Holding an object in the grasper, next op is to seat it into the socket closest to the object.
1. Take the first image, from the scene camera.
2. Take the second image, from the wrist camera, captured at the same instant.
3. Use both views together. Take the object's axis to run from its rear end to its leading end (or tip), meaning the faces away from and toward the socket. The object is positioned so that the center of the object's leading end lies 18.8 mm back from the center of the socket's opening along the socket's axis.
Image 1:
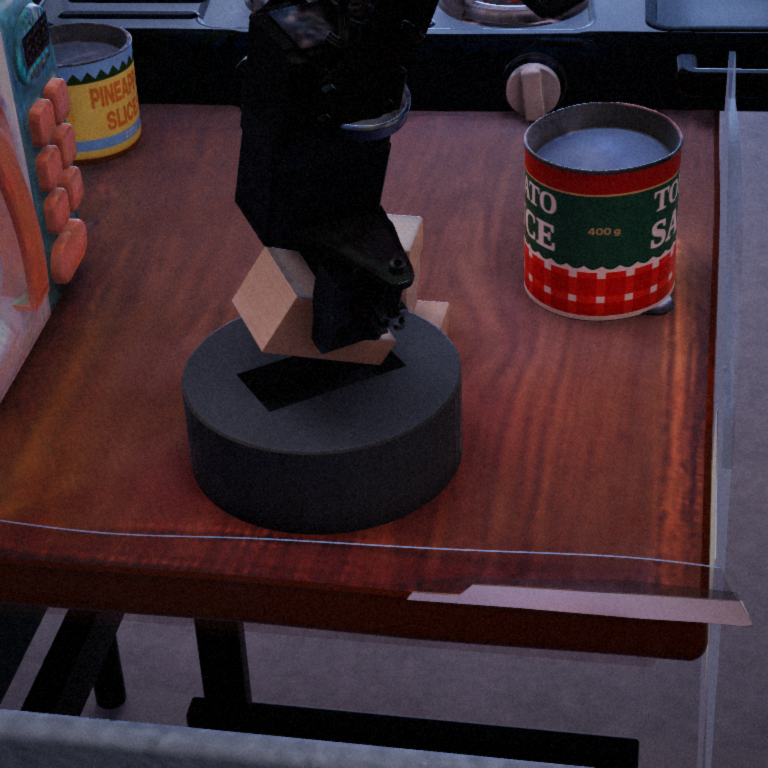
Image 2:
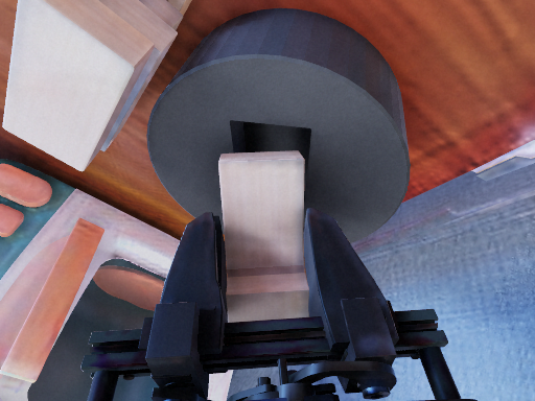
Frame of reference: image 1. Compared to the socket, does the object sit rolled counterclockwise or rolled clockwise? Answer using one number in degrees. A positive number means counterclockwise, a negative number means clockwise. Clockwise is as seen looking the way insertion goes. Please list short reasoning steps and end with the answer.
Across its leading end, its midline runs from (291, 308) to (322, 359)
Matched to the socket, that would run from (292, 309) to (321, 359)
So it's rolled about 2° counterclockwise
=> 2

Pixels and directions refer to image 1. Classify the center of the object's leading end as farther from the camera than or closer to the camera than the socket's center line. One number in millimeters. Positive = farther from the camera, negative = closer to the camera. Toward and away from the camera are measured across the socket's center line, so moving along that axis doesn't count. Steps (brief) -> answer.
Image 1: leading end at (306, 334), socket at (321, 370)
Image 2: leading end at (262, 223), socket at (271, 182)
Let g be the gap along the axis, d the offset away from image 1's camera, and s the offset to the right in image 1
s ≈ -4.8 mm
In image 1 it looks 14.5 mm out along the axis: 0.83 g + 0.55 d = 14.5
In image 2 it looks 1.0 mm across the axis (right is positive): -0.97 d + 0.23 s = 1.0
Solving: g = 18.9 mm, d = -2.2 mm
=> -2.2

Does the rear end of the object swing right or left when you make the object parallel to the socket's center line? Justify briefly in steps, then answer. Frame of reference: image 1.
Leading end at (306, 334)
10 mm back along its center line: (319, 315)
If it were straight, that would be at (305, 312)
The difference has a component of 13.7 px right
At about 2.58 px/mm, that's 13.7 / 2.58 = 5.3 mm
Its rear end leans asin(5.3 / 10) = 32° that way, so its leading end points left
=> left

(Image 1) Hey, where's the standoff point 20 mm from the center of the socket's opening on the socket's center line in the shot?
(318, 327)

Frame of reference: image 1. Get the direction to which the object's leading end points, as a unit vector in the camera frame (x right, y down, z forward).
[-0.50, 0.72, 0.48]

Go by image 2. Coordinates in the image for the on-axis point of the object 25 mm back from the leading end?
(266, 254)

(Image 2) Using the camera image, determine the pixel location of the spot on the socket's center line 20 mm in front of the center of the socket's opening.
(261, 217)

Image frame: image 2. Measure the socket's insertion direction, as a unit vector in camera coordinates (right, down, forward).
[0.19, -0.75, 0.64]

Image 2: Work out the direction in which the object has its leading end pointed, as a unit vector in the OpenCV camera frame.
[-0.07, -0.36, 0.93]

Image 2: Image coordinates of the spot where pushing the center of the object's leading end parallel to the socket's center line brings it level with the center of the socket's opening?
(271, 190)

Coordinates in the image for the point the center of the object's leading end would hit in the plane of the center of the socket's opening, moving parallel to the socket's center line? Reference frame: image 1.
(309, 373)
